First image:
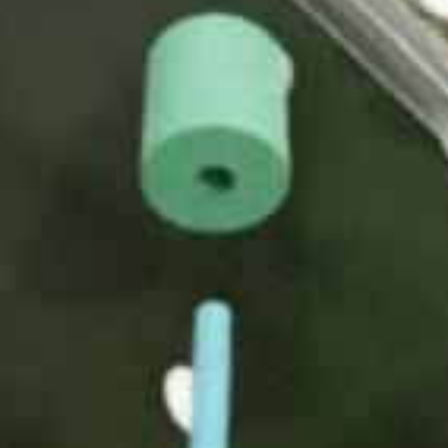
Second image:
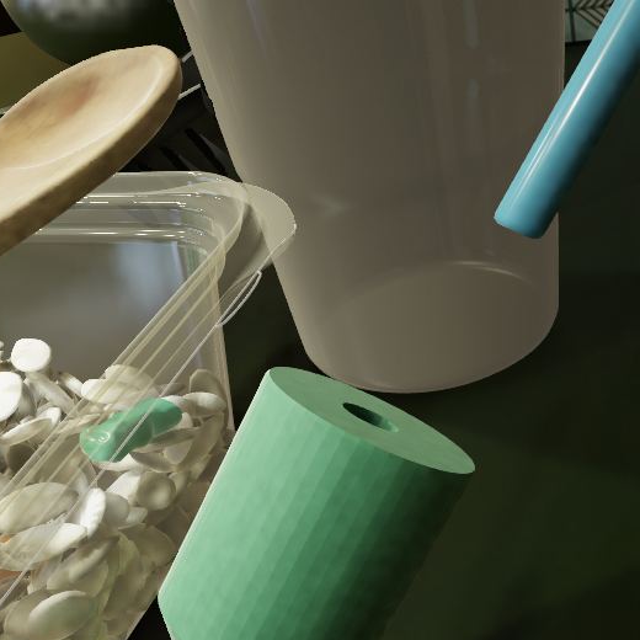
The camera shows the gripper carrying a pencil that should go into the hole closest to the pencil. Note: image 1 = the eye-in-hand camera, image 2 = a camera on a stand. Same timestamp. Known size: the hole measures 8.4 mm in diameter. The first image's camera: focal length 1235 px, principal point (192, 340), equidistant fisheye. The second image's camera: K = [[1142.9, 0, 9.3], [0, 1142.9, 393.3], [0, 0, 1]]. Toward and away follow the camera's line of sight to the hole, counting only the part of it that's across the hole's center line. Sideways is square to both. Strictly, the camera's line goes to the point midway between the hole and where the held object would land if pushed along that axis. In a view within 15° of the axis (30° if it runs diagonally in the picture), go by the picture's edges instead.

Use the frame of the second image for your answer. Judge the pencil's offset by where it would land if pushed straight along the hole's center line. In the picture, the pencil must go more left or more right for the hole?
More left

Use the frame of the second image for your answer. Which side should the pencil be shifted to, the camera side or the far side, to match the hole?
The camera side, 3 mm.
